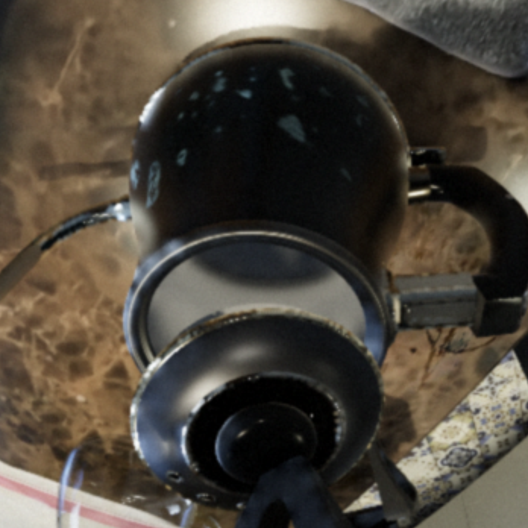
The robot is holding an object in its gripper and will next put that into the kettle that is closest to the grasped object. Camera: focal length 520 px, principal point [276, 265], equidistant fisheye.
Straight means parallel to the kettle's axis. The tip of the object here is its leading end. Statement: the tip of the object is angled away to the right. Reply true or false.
false

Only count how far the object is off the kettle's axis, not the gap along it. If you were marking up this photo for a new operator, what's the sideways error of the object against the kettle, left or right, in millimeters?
Right, 1 mm

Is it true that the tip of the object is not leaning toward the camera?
Yes

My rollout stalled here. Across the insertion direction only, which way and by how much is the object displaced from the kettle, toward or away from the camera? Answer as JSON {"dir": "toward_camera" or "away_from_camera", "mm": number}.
{"dir": "away_from_camera", "mm": 9}
